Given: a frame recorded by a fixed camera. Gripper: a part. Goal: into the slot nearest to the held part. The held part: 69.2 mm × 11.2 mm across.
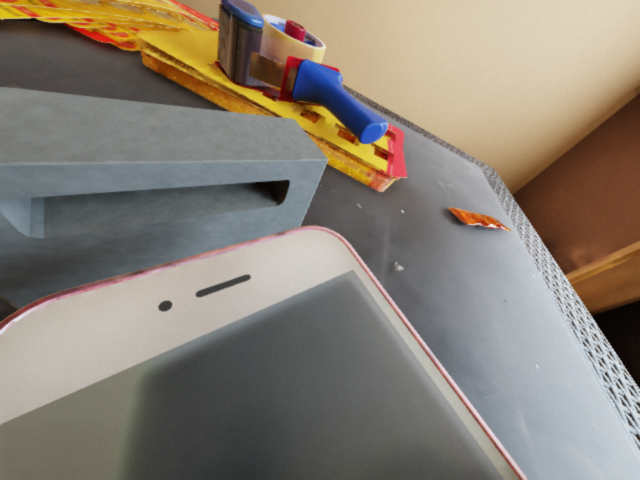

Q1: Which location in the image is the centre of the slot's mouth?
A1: (188, 203)
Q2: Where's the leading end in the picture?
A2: (212, 260)
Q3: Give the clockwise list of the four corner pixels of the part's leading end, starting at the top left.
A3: (15, 298), (316, 220), (308, 242), (56, 321)
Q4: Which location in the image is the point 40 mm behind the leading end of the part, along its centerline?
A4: (285, 450)
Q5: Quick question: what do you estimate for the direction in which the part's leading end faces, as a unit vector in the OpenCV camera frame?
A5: [-0.51, -0.74, 0.44]
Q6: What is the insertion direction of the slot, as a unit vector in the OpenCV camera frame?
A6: [-0.50, -0.76, 0.42]
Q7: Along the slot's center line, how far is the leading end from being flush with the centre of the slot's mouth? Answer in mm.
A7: 27.4 mm
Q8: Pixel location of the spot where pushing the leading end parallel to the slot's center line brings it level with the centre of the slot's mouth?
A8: (184, 186)
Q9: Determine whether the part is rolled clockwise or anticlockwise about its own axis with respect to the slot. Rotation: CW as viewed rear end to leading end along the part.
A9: anticlockwise
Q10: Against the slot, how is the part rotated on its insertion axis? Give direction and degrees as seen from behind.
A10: Anticlockwise 4°
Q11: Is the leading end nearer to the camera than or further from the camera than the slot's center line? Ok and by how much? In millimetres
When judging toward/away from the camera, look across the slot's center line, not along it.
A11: nearer, 6.9 mm
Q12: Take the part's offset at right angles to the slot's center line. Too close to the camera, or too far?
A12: Too close.
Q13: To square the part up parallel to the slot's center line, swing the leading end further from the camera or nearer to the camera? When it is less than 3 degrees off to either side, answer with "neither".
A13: neither
